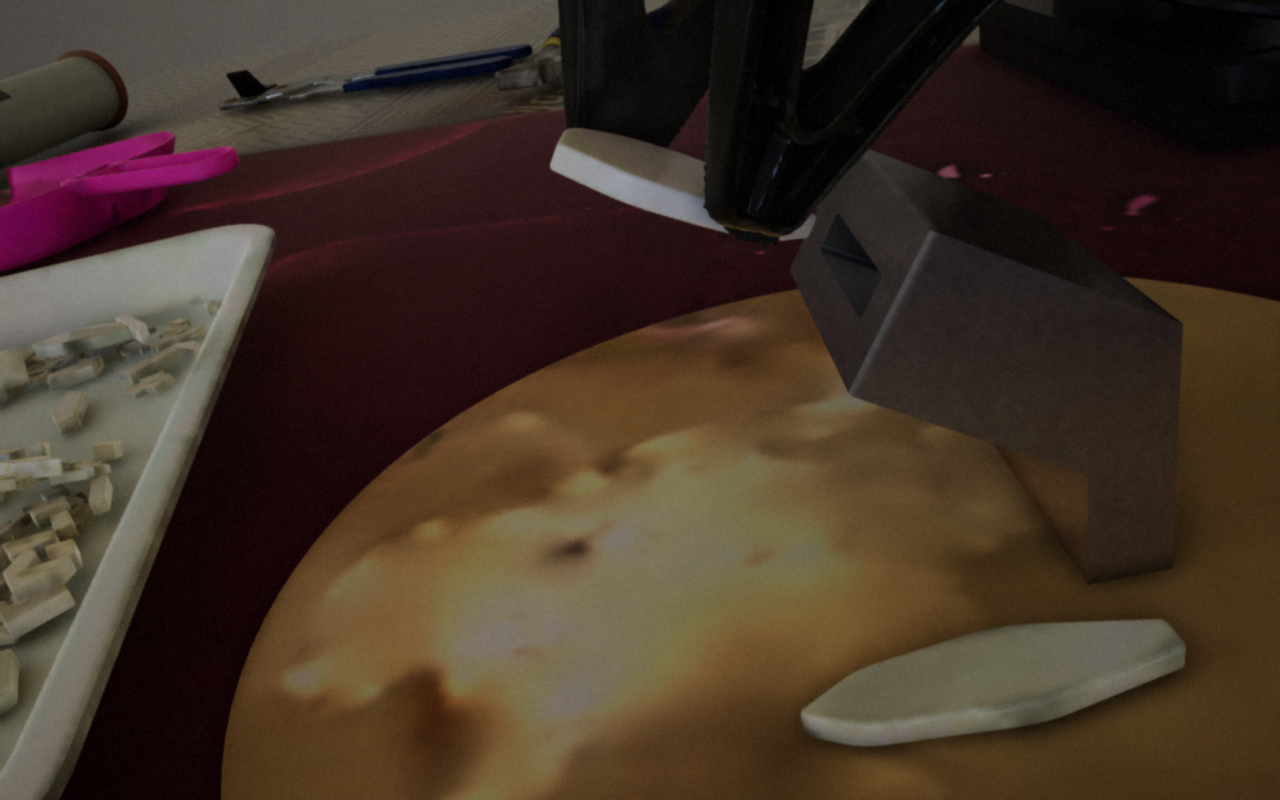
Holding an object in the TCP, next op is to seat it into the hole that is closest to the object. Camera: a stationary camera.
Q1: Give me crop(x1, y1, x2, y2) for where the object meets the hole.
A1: crop(520, 0, 1060, 540)
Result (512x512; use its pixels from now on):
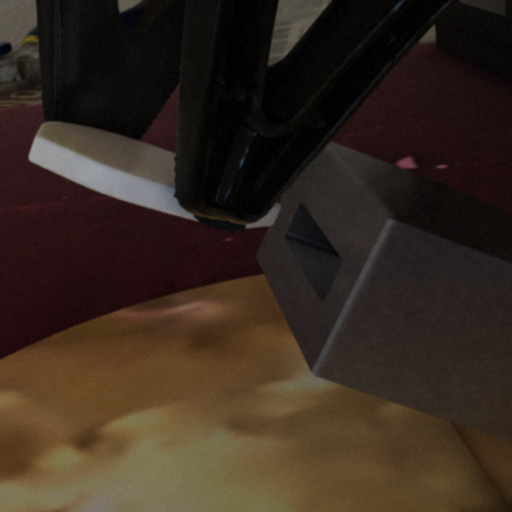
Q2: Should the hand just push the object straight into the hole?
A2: No. Tilt the object's rear end 4° toward the top of the picture and 27° further from the camera, pivoting on its leading end. Move the object 3.7 mm toward the bottom of the picture and 10.3 mm nearer to the camera. Then guide it straight in.
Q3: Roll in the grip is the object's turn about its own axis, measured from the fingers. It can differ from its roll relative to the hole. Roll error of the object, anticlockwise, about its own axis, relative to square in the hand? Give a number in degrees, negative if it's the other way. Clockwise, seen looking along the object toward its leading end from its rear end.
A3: -5
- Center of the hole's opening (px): (310, 248)
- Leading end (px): (258, 203)
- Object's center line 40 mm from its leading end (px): (36, 146)
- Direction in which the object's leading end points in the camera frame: [0.81, 0.09, 0.58]
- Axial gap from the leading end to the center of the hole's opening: 7.1 mm
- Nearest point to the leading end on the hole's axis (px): (266, 232)
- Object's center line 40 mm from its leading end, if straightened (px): (10, 112)
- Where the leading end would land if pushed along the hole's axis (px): (300, 218)
